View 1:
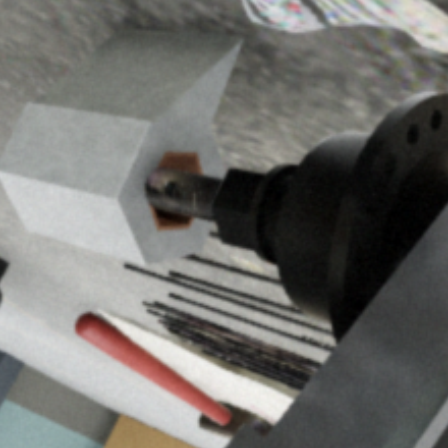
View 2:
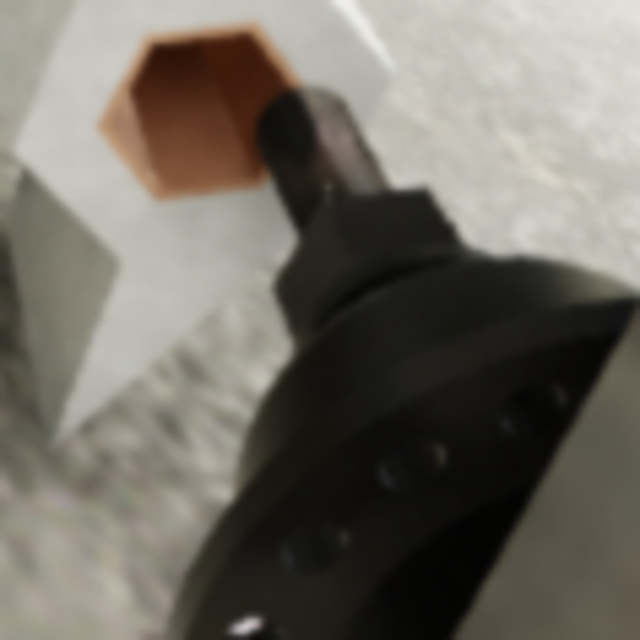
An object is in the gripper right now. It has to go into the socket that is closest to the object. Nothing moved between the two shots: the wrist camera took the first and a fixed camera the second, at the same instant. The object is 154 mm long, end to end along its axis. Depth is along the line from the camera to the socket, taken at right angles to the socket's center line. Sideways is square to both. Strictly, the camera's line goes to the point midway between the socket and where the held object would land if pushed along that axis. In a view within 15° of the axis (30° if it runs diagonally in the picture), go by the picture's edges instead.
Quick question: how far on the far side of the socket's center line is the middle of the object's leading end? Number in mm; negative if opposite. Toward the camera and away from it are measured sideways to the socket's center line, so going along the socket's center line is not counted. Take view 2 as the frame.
3
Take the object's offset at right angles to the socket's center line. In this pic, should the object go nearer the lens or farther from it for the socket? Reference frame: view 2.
Nearer
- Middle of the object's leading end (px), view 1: [156, 187]
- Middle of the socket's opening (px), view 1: [177, 191]
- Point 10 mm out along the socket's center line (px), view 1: [217, 199]
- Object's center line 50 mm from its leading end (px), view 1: [397, 238]
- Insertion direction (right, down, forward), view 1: [-0.78, -0.18, 0.60]
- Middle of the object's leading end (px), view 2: [299, 122]
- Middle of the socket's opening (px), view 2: [205, 113]
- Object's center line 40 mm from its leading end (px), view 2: [477, 473]
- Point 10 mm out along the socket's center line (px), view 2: [233, 181]
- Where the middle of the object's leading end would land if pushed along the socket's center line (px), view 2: [295, 113]
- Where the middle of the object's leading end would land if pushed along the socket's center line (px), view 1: [151, 186]
